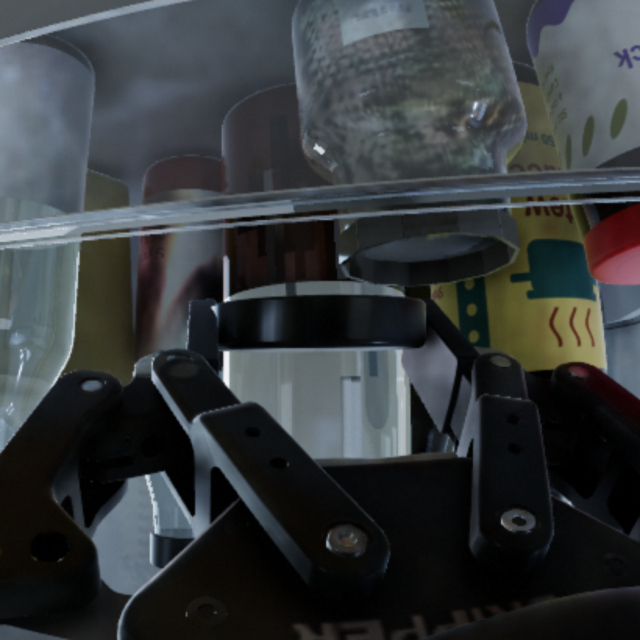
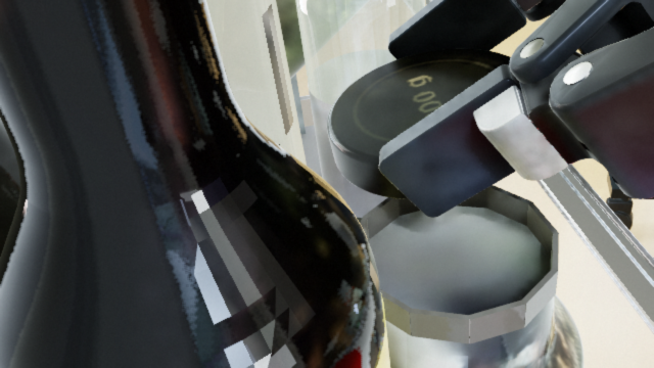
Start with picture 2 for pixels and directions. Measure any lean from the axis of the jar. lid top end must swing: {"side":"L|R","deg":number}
{"side":"R","deg":7}
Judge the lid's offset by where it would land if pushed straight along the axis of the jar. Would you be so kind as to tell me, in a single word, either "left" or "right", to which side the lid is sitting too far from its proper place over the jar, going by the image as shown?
left
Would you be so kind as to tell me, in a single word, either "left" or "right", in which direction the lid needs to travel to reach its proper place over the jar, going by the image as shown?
right
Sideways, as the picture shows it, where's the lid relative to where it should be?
Too far left
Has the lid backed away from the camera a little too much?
Yes
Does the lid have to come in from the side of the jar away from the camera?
Yes
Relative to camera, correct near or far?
Near
